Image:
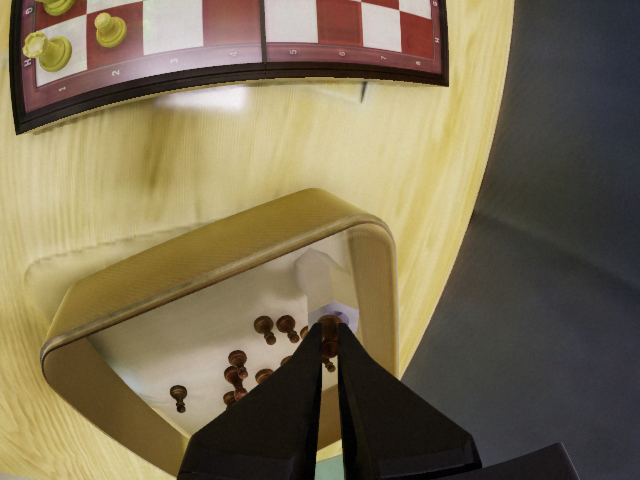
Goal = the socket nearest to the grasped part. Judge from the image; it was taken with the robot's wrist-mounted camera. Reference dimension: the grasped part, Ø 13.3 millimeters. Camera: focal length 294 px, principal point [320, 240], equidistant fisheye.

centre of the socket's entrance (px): [333, 322]
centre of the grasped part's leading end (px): [329, 326]
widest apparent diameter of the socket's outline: 32 px
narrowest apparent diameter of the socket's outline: 22 px
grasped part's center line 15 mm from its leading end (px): [329, 346]
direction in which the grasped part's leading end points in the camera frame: [0.03, -0.27, 0.96]
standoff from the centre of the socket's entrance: 10.5 mm
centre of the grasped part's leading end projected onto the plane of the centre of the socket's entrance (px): [328, 311]
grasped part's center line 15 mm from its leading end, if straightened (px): [332, 352]
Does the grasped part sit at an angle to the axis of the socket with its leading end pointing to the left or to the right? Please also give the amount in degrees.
right, 3°
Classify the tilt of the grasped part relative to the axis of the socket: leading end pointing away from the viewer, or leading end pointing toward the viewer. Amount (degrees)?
away, 12°
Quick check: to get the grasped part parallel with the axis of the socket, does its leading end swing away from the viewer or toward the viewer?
toward
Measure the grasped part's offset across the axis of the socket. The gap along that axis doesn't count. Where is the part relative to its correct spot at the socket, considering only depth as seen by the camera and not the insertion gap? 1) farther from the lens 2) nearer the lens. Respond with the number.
2
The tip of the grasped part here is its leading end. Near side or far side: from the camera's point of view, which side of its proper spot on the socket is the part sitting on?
Near side
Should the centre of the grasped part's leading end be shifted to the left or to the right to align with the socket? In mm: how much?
right, 1.9 mm
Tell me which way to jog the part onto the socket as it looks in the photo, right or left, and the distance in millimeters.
Right, 1.9 millimeters
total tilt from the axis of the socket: 13°
